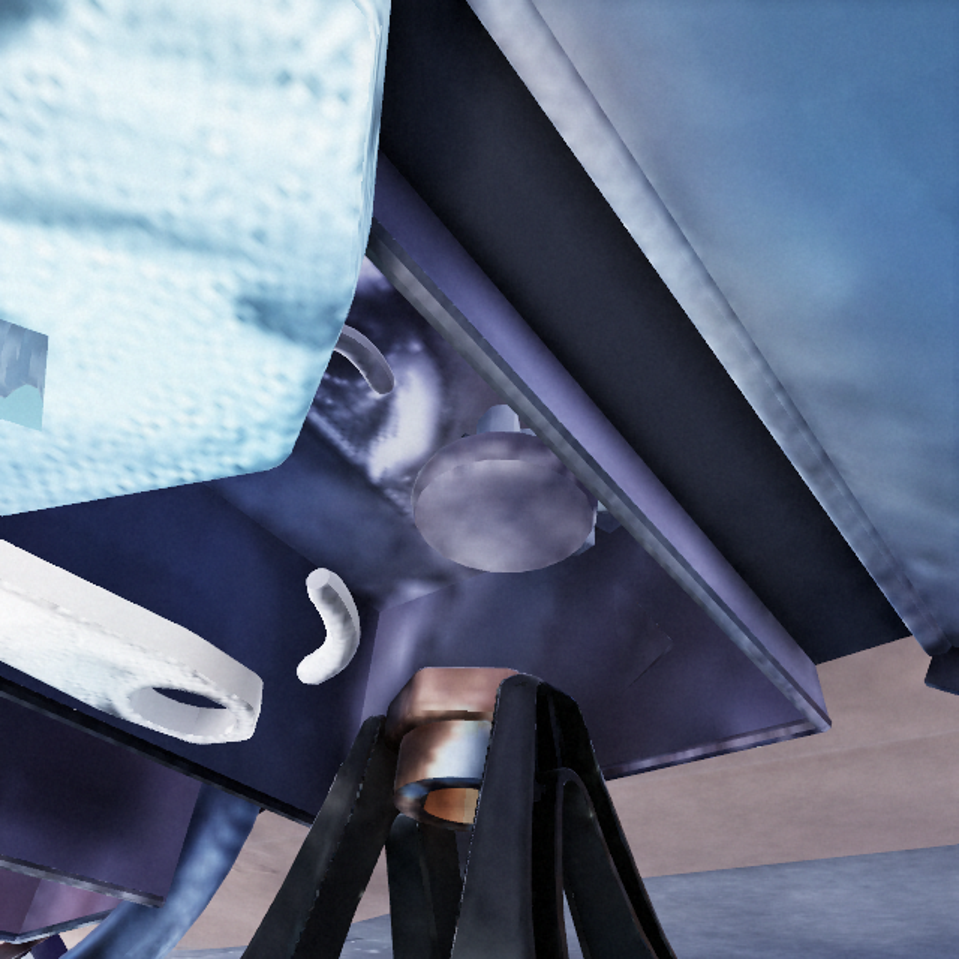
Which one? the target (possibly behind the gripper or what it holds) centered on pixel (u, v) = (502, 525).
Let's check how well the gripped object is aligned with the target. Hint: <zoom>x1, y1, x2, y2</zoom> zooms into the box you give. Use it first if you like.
<zoom>170, 270, 730, 830</zoom>
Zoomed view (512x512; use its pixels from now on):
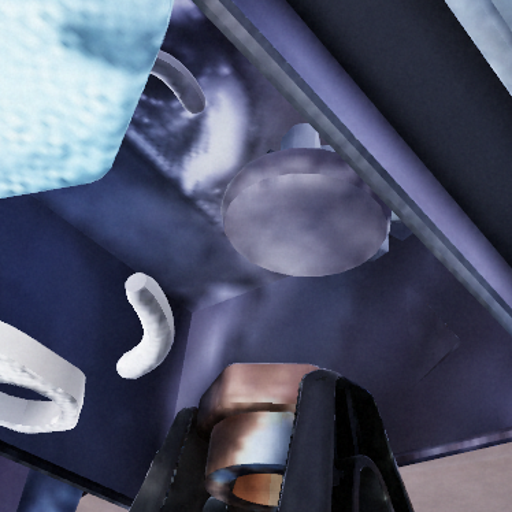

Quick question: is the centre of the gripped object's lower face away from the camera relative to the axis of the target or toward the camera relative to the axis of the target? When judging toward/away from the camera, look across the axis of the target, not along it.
away

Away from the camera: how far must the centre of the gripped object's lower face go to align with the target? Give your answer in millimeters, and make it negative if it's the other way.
-13
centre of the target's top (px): [304, 233]
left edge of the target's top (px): [222, 228]
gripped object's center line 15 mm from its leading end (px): [273, 484]
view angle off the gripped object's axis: 63.9 degrees
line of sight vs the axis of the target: 51.1 degrees
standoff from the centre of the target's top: 26 mm
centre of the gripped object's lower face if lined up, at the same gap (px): [297, 359]
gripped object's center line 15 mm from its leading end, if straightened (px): [274, 484]
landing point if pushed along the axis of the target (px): [288, 274]
